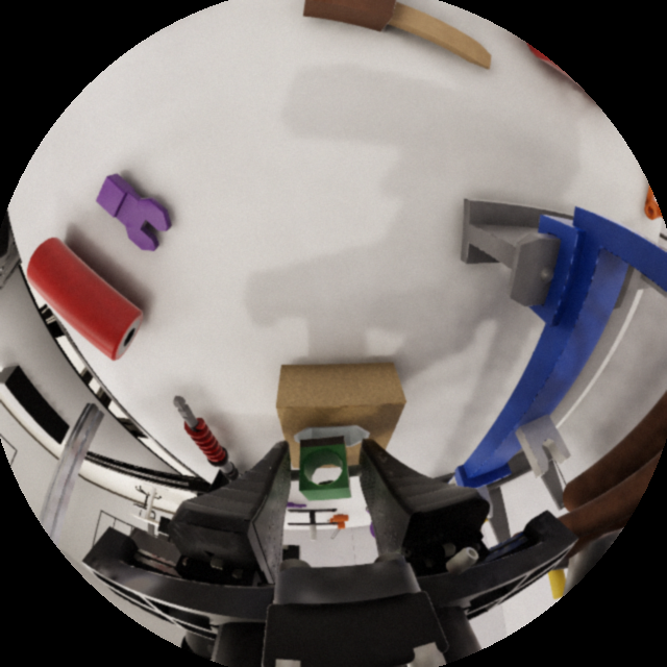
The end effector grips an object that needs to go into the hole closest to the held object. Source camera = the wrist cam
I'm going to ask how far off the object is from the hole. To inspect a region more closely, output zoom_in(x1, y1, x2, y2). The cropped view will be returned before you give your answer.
zoom_in(220, 330, 400, 510)
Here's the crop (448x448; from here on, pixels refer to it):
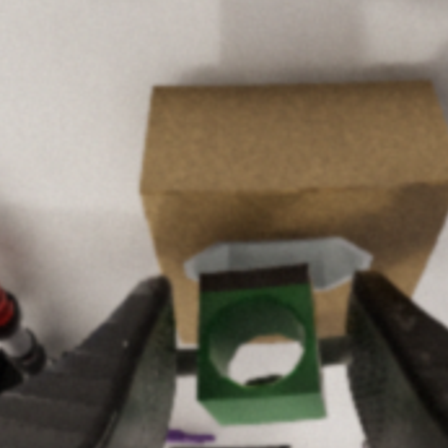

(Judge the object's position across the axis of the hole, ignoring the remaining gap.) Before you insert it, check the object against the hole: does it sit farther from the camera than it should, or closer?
Closer

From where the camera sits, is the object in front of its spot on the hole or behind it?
in front

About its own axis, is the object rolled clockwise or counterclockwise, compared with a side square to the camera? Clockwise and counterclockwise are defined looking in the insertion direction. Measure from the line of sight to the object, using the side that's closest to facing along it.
counterclockwise

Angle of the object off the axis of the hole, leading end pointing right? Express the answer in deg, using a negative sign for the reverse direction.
0.3

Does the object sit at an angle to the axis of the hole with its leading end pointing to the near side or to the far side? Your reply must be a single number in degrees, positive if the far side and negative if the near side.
0.6

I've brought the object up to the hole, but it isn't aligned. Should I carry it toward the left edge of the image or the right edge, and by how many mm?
The right edge, 4 mm

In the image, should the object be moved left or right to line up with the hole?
Right

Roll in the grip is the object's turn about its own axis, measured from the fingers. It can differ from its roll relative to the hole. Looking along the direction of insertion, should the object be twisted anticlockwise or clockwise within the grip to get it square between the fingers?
clockwise

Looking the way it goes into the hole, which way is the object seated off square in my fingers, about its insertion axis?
Counterclockwise

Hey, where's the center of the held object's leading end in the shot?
(260, 289)

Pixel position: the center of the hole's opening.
(278, 268)

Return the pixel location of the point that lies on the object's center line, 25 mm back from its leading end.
(265, 400)

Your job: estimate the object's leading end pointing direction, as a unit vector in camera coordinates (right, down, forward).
[-0.06, -0.59, 0.80]

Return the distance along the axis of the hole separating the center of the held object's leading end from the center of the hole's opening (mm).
6 mm

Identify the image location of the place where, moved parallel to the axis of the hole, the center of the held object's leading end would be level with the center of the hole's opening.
(259, 264)

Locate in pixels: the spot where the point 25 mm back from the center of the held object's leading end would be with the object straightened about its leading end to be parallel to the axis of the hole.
(266, 400)

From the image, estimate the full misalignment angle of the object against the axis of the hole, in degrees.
0.7°
